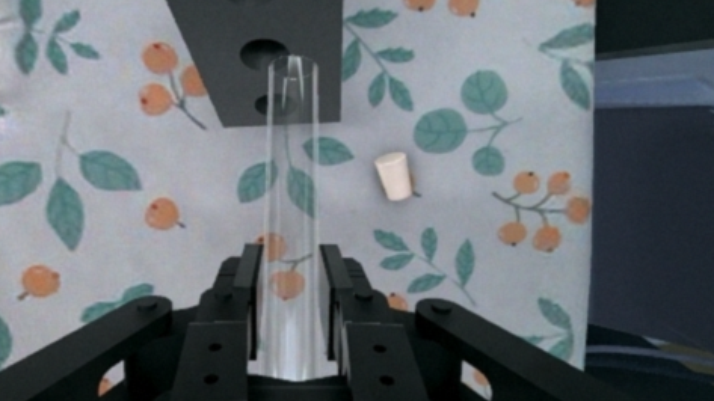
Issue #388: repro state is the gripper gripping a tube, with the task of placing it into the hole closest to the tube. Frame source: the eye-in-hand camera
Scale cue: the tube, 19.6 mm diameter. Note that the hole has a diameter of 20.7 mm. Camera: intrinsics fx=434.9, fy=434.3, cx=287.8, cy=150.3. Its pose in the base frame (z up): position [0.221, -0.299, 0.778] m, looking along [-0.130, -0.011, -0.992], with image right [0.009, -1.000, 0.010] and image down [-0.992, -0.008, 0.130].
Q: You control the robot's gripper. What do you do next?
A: Tilt the tube's tail end 9.5 degrees towards the camera, pivoting on its leading end. Shift the tube 12 mm left and 1 mm towards the camera. Then push it straight in.
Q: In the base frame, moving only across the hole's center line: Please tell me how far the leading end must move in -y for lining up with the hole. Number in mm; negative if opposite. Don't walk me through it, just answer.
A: -12
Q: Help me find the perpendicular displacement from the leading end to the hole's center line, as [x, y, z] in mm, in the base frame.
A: [0.8, 11.6, 1.2]
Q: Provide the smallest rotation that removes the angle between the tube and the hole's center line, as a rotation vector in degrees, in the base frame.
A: [0, 9, 0]
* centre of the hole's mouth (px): (265, 56)
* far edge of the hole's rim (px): (265, 71)
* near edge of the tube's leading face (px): (294, 55)
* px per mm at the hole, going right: 2.4
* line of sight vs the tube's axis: 61.3 degrees
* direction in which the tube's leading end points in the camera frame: [0.01, -0.95, 0.31]
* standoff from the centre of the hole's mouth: 4 mm
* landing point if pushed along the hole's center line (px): (293, 58)
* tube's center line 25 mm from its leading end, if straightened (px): (293, 119)
